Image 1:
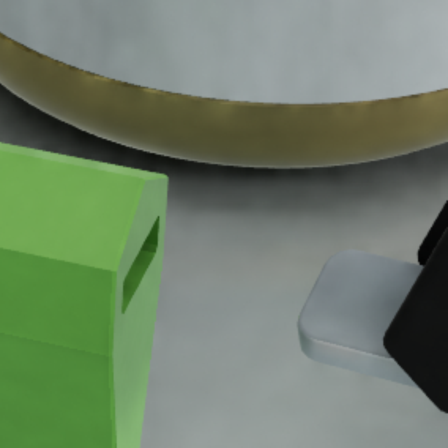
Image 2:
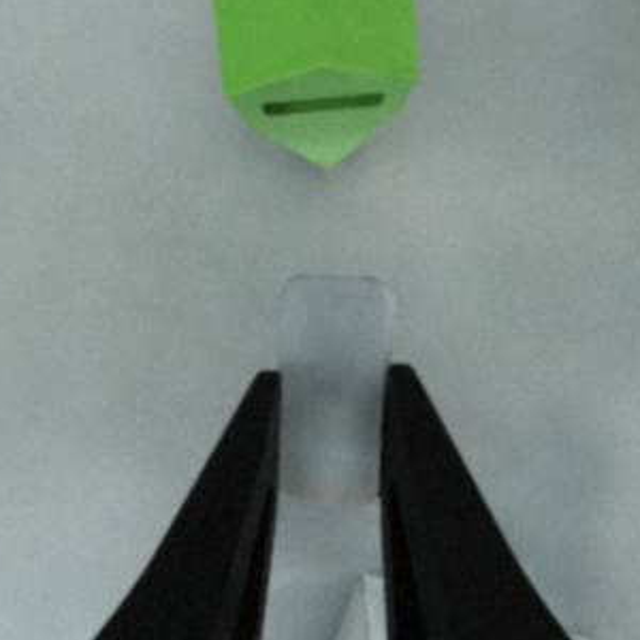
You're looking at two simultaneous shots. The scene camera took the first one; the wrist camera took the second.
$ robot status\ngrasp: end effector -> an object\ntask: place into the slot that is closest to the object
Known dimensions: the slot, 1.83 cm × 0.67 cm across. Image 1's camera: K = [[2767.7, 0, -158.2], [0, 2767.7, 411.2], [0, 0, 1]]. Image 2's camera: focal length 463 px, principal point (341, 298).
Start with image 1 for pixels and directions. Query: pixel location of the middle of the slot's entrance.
(140, 265)
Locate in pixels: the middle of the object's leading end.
(312, 299)
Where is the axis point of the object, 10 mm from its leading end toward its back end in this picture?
(378, 316)
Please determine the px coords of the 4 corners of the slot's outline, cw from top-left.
(159, 213), (157, 250), (121, 317), (123, 280)
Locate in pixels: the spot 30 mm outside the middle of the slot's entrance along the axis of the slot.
(340, 306)
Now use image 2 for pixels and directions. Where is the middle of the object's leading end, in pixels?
(338, 275)
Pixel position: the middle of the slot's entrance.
(323, 104)
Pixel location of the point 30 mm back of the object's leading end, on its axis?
(331, 460)
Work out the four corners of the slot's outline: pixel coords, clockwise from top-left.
(259, 103), (385, 92), (381, 105), (266, 116)
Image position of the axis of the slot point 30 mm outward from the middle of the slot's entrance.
(341, 300)
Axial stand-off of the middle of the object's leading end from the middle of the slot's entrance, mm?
25.9 mm
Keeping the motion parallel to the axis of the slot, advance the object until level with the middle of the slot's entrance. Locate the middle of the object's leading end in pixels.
(322, 104)
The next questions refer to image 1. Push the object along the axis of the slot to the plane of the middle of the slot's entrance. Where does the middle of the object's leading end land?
(140, 264)
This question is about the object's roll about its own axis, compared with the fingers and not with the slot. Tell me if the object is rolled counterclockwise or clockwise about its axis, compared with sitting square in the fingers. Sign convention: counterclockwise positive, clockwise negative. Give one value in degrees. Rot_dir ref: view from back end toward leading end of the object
17.9
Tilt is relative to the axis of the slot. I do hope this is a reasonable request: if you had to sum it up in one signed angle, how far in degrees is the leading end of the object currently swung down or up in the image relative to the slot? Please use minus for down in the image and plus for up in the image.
+2.3°
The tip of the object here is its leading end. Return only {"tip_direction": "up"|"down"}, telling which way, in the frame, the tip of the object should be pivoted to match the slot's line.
{"tip_direction": "down"}
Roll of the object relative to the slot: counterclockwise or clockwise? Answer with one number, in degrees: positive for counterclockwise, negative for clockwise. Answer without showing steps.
17.5
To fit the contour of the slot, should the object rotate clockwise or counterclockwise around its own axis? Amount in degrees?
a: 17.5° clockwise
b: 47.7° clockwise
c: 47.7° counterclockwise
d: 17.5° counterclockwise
a
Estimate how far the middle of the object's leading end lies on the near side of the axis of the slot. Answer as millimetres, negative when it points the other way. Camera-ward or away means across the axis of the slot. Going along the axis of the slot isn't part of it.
0.2
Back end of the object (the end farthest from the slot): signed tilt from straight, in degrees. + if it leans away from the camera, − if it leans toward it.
-7.8°
